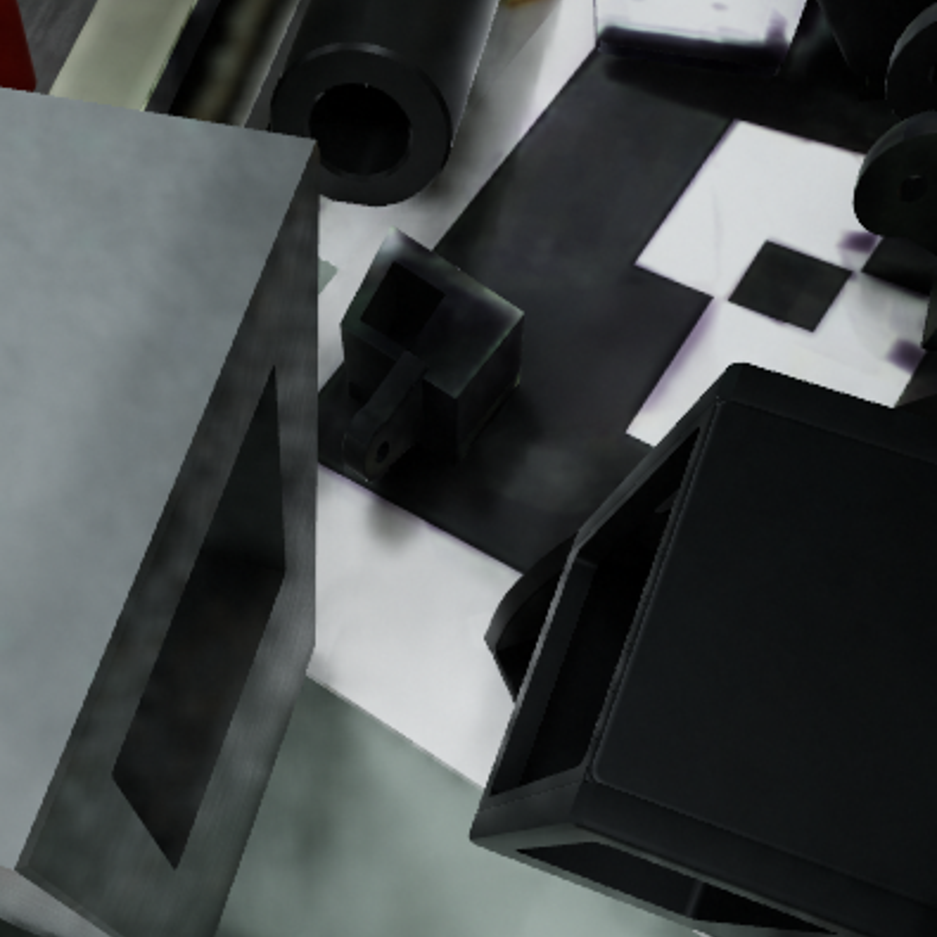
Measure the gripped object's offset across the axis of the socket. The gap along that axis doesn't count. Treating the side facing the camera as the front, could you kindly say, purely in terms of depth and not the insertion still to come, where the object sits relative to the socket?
In front of it

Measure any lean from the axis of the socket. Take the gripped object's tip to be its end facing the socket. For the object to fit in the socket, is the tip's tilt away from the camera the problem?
No

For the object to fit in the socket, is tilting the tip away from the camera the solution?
Yes

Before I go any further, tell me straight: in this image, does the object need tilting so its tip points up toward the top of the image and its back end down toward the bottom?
No

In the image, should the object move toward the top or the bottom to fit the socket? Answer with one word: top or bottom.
bottom

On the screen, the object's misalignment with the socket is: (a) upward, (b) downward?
(a) upward
